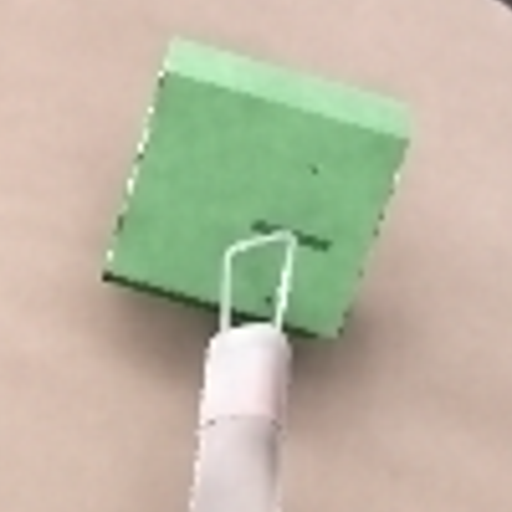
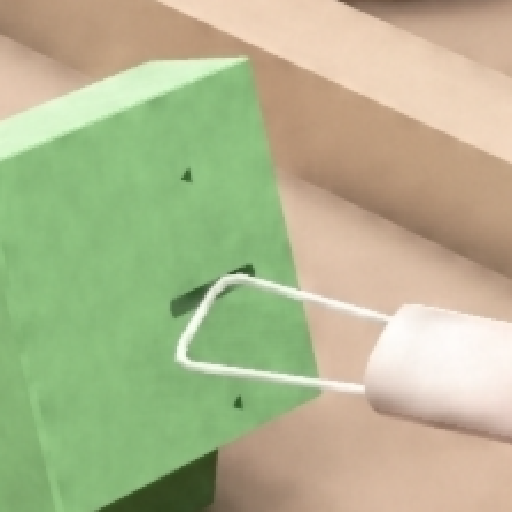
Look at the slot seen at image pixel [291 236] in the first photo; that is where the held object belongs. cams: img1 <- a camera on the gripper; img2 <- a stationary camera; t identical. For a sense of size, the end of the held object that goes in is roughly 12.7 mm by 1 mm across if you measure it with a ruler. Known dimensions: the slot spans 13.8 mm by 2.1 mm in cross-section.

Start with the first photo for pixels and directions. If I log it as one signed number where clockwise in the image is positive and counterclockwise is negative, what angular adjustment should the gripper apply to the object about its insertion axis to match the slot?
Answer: 36°
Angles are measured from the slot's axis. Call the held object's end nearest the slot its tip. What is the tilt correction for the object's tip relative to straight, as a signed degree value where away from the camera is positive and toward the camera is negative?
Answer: +9°
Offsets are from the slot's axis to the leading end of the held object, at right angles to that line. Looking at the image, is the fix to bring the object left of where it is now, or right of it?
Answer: The fix is to bring it right.
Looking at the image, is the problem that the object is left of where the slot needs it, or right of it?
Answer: It's left of it.
